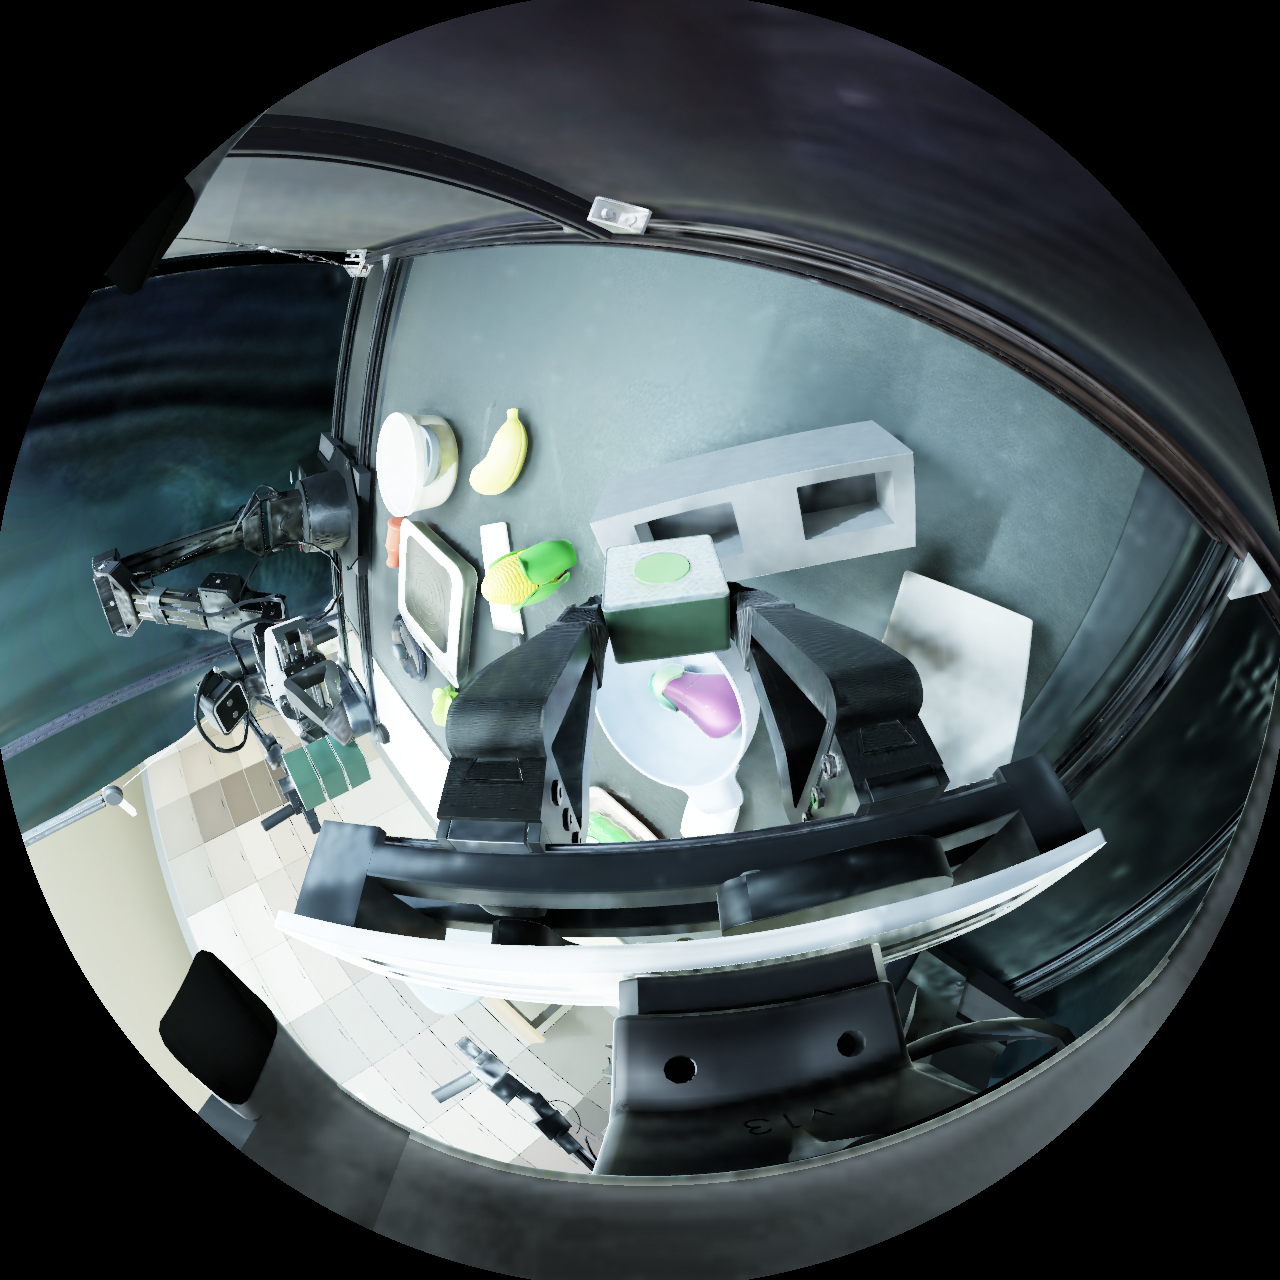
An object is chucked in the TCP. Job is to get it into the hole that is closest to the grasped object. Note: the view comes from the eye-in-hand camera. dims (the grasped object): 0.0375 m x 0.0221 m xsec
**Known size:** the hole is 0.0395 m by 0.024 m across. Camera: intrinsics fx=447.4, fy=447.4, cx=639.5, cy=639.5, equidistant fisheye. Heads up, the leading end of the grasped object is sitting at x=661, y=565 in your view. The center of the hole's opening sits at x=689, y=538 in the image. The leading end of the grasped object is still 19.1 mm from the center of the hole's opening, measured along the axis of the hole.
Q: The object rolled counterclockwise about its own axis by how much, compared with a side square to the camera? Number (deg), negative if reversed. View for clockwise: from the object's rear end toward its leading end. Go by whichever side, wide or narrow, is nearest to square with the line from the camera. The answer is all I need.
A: 0
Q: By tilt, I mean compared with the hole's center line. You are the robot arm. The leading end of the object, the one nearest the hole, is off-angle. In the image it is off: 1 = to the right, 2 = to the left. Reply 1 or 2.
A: 2
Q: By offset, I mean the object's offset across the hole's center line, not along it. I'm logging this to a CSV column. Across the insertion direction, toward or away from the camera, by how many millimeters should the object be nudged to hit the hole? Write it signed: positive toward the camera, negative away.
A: 1.7
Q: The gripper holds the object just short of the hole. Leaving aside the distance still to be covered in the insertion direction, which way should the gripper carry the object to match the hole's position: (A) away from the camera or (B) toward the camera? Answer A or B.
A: B
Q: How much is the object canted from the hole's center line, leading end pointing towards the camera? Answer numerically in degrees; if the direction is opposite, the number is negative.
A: -1
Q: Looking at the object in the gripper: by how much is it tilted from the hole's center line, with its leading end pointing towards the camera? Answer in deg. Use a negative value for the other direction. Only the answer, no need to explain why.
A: -1
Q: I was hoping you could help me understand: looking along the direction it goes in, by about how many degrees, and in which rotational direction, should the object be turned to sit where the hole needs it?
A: 11° counterclockwise
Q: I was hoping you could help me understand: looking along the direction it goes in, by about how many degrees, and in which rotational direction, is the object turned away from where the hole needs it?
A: 11° clockwise
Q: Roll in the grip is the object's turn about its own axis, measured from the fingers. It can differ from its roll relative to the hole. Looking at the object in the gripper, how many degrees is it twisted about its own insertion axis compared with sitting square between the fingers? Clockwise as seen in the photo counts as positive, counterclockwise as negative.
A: -5°
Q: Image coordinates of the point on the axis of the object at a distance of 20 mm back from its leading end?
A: x=665, y=597
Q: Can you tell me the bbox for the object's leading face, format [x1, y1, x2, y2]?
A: [606, 533, 713, 596]
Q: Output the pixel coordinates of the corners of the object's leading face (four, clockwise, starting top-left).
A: x=606, y=547, x=710, y=533, x=713, y=583, x=616, y=596
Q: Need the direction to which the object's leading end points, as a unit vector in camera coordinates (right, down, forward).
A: [-0.03, -0.65, 0.76]
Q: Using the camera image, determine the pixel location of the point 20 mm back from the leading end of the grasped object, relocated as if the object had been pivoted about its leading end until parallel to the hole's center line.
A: x=657, y=597
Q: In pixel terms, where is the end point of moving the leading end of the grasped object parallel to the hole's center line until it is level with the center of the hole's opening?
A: x=664, y=540
